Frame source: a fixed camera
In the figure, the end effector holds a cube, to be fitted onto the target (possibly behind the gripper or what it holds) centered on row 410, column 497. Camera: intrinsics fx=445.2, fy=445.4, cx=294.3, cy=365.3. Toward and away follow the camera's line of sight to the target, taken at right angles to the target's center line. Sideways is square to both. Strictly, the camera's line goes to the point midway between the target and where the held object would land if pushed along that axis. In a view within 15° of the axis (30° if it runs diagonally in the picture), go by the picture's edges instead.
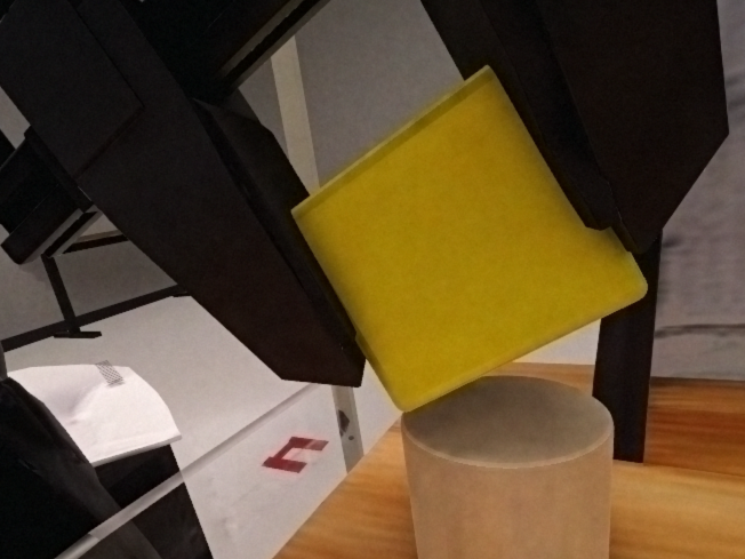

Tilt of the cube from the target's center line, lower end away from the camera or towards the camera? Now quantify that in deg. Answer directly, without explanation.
3° towards

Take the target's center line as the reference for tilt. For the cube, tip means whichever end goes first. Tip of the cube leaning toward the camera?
Yes

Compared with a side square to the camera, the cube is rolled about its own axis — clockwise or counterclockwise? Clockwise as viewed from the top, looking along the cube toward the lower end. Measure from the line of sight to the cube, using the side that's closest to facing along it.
Counterclockwise
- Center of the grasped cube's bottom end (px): [494, 336]
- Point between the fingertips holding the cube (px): [471, 292]
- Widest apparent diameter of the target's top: 214 px
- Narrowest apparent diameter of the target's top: 91 px
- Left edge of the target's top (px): [400, 411]
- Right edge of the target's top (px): [612, 409]
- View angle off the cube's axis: 75°
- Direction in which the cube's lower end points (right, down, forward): [0.53, 0.84, 0.09]
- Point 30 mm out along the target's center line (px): [485, 203]
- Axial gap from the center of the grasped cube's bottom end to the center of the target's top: 11.6 mm
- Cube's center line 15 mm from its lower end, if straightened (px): [489, 229]
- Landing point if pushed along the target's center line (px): [498, 409]
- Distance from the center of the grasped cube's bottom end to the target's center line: 0.6 mm
